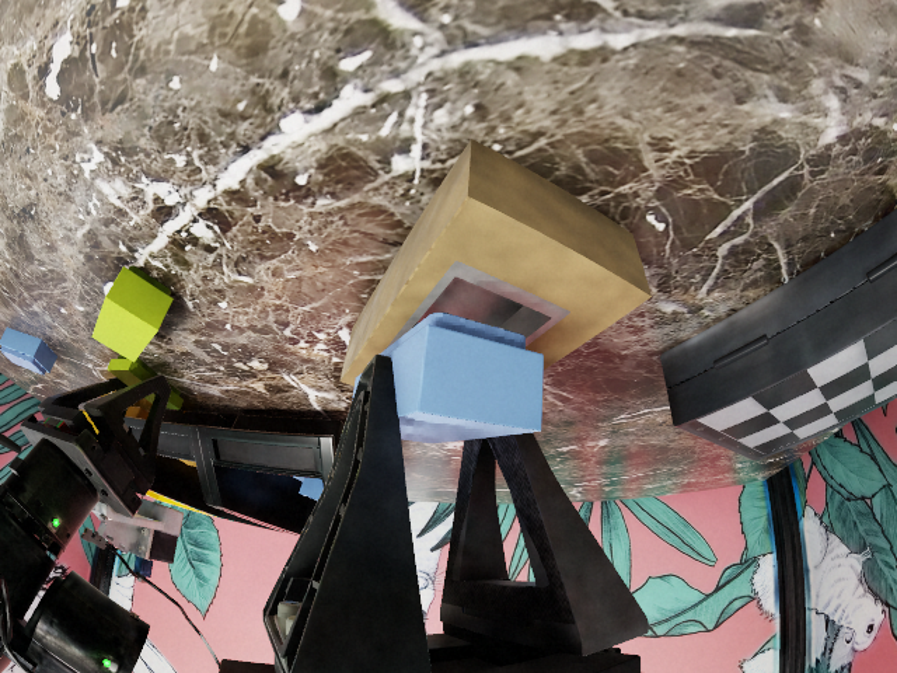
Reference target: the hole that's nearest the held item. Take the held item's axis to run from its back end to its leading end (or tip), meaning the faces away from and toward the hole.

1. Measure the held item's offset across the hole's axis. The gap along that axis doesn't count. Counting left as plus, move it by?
-5.8 mm

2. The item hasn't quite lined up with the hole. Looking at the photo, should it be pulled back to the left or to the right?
It should be pulled back to the right.

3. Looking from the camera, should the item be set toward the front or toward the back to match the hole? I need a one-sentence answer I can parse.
It should be set toward the back.

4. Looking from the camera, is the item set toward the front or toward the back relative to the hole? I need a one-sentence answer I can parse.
It is set toward the front.

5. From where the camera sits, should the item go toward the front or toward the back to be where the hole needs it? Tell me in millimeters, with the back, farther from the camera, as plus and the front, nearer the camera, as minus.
+17.9 mm

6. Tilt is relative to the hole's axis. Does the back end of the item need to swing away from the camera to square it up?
No

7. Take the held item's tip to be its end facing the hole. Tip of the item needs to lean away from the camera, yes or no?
Yes
